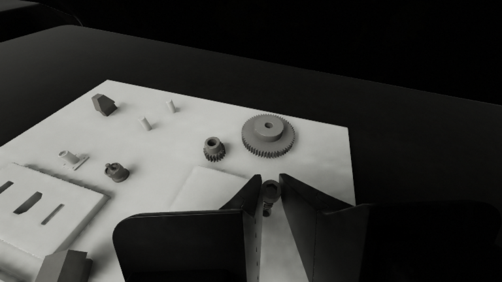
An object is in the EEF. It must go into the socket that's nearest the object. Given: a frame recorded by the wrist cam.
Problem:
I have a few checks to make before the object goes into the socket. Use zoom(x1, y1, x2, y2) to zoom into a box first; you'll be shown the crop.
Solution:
zoom(200, 150, 300, 250)
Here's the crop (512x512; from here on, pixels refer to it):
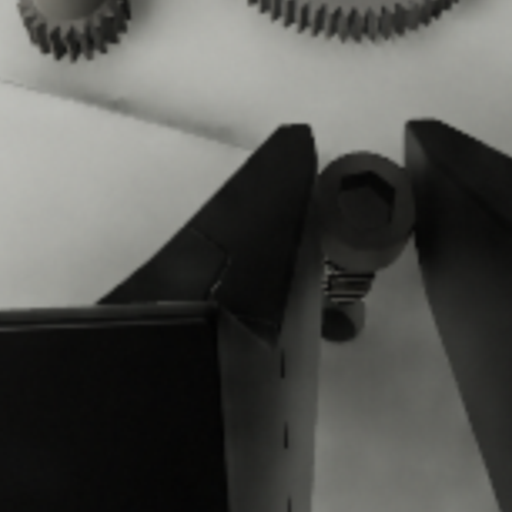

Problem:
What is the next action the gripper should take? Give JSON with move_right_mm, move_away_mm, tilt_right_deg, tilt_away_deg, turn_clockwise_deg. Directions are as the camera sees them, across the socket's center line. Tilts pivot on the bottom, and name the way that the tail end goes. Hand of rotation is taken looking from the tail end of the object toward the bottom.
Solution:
{"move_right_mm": 0.2, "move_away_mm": -1.5, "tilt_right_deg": 0, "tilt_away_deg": 0, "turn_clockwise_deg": 0}
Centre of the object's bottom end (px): [344, 275]
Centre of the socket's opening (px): [337, 311]
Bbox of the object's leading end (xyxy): [317, 247, 372, 304]
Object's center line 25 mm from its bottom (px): [363, 209]
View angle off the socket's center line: 16.9°
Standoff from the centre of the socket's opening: 12 mm
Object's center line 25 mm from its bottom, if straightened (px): [361, 207]
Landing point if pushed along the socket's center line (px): [338, 301]
